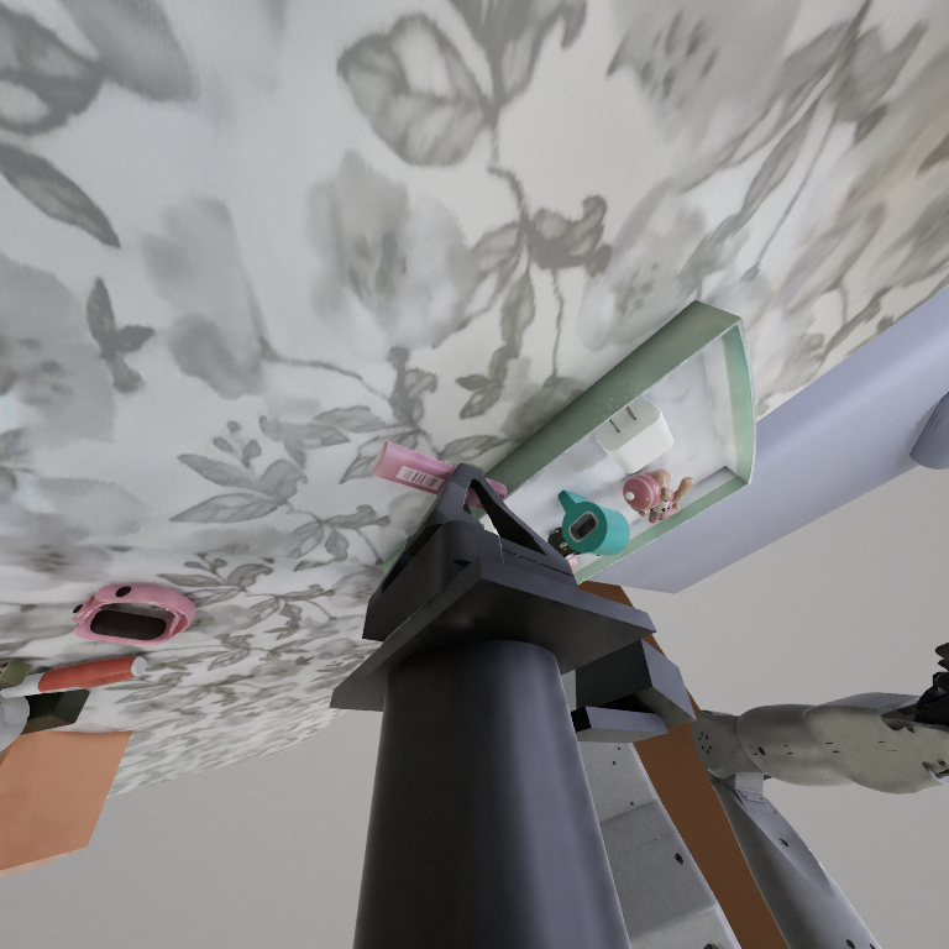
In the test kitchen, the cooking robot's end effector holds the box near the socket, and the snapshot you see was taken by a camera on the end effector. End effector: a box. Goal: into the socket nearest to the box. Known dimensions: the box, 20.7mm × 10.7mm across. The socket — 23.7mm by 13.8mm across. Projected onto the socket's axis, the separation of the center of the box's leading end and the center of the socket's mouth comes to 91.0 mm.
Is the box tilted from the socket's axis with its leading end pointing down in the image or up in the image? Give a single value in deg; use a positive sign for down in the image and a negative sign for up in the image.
5
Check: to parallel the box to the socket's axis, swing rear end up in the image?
No
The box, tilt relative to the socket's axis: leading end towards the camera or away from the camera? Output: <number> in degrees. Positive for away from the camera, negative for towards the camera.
-5
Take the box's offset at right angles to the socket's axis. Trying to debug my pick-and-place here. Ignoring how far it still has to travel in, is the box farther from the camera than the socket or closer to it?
Farther
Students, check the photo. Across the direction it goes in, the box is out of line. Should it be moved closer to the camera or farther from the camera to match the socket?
Closer
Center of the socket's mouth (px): [582, 526]
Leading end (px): [498, 498]
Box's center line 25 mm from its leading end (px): [466, 488]
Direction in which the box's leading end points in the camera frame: [0.81, 0.31, 0.49]
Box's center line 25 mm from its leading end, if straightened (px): [467, 491]
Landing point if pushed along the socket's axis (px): [581, 518]
